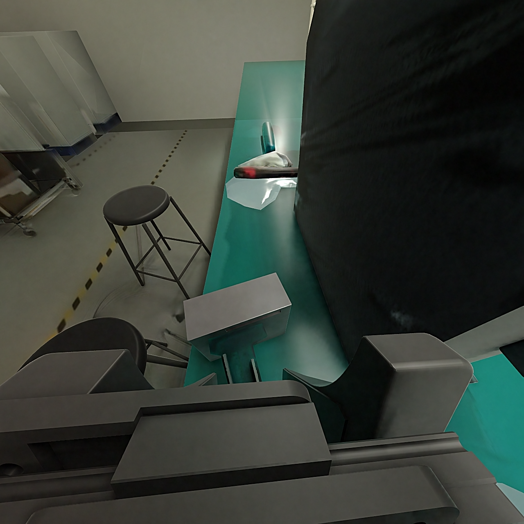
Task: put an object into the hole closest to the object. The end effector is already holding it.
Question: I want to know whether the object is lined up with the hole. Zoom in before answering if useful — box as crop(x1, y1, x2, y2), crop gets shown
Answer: crop(140, 250, 300, 410)
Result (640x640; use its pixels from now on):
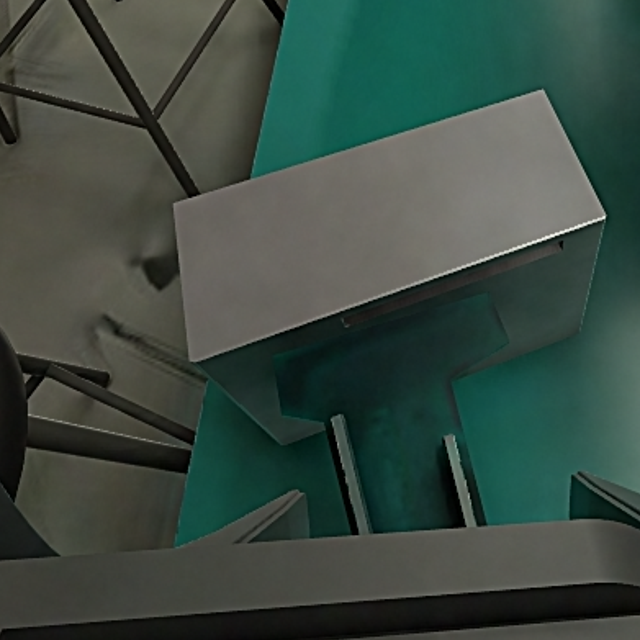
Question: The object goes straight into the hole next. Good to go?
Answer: Not yet. Swing the object's tail end 5 degrees towards the camera, pivoting on its leading end. Roll it 3 degrees counterclockwise, as seen from its tail end. Shift the object 17 mm right and 3 mm away from the camera. Then slide it straight in.
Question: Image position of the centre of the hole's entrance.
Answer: (456, 283)
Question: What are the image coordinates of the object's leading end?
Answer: (383, 321)
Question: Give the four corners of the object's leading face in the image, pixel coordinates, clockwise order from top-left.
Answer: (272, 355), (486, 286), (486, 288), (273, 358)
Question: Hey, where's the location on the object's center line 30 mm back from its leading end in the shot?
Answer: (422, 471)
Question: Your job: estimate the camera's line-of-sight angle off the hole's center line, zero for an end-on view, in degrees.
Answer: 69 degrees
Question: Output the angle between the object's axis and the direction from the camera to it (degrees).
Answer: 75 degrees
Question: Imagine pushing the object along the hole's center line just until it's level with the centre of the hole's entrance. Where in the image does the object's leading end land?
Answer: (379, 306)
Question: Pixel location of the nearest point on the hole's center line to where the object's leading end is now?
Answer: (460, 297)
